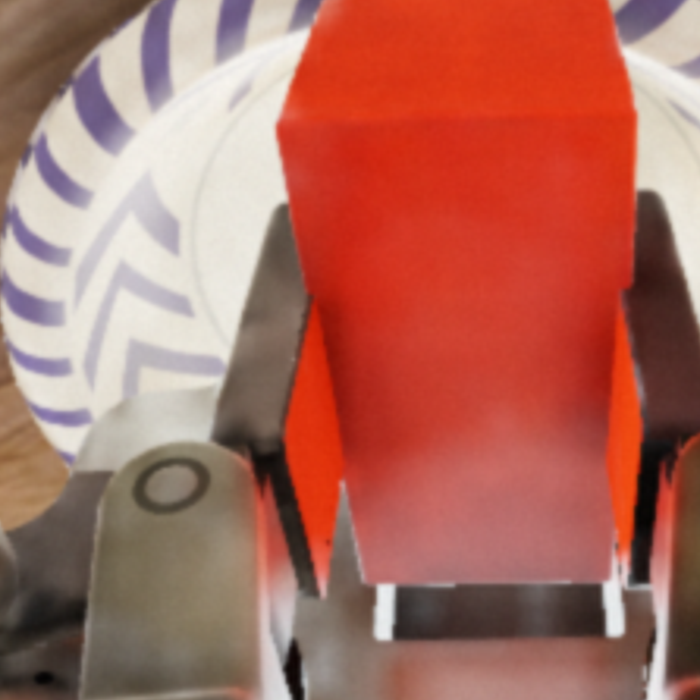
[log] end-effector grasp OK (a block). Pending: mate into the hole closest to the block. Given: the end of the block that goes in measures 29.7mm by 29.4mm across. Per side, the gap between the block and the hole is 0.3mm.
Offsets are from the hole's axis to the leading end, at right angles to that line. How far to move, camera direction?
3 mm toward the camera.
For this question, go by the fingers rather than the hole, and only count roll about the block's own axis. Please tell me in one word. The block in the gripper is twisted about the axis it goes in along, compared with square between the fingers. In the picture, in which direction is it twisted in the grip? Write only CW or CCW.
CW
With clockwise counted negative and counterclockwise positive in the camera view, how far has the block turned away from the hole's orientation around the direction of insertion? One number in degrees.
-2°
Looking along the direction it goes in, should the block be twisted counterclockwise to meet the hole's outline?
Yes.
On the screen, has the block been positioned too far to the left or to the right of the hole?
It has been positioned too far to the left.
